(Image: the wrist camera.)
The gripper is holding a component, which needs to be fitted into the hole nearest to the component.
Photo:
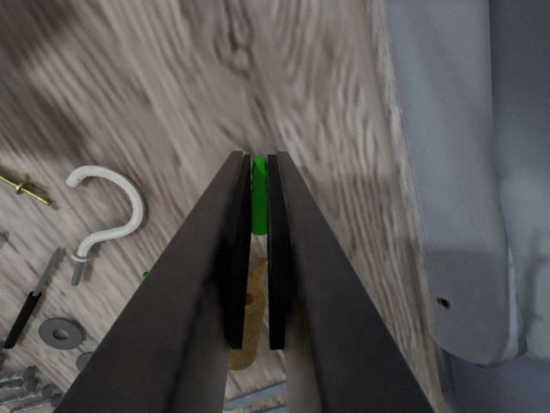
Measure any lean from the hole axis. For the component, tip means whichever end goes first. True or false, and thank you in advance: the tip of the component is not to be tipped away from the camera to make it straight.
True

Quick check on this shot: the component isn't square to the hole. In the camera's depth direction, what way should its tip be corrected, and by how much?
Toward the camera, 4°

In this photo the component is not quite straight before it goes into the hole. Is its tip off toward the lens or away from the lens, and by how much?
Away from the lens, 4°

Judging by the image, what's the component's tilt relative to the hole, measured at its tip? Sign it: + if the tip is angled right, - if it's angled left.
9°

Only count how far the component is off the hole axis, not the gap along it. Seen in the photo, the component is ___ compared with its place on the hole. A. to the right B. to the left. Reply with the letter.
A

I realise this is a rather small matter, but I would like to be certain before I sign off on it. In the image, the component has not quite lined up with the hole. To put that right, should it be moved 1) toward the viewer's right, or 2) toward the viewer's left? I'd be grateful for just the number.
2

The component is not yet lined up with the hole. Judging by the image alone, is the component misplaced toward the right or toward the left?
Toward the right
